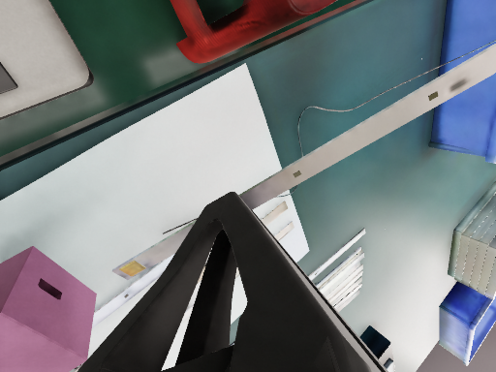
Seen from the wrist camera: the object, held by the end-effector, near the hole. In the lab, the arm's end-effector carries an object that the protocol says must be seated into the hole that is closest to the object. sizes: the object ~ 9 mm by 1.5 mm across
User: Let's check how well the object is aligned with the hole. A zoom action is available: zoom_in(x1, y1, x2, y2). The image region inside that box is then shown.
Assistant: zoom_in(0, 172, 200, 372)
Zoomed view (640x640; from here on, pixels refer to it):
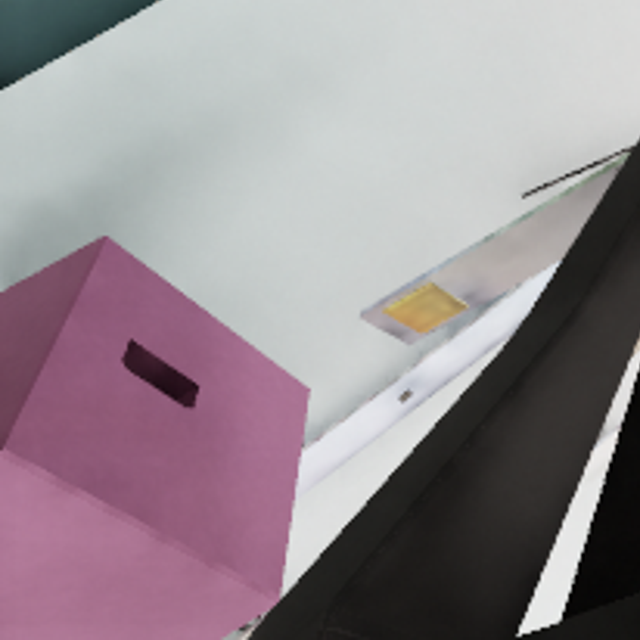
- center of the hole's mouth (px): (161, 375)
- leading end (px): (385, 328)
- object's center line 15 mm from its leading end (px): (461, 284)
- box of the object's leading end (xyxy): [358, 309, 411, 345]
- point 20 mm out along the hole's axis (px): (301, 296)
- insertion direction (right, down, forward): [-0.86, 0.50, -0.12]
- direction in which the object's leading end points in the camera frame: [-0.83, 0.49, 0.25]

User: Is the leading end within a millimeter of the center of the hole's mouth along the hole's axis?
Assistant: no
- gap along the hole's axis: 24 mm
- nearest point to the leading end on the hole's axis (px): (331, 278)
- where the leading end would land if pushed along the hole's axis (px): (227, 420)

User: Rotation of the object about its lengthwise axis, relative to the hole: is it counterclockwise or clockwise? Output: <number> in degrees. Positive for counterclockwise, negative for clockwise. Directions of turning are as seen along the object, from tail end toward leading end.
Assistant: 0

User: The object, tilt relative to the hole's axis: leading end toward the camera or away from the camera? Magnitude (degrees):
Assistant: 21° away

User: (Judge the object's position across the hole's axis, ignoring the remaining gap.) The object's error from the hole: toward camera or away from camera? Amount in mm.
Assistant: Away from camera, 7 mm.

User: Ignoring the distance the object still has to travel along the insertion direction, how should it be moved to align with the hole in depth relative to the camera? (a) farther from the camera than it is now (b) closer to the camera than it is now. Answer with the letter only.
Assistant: b
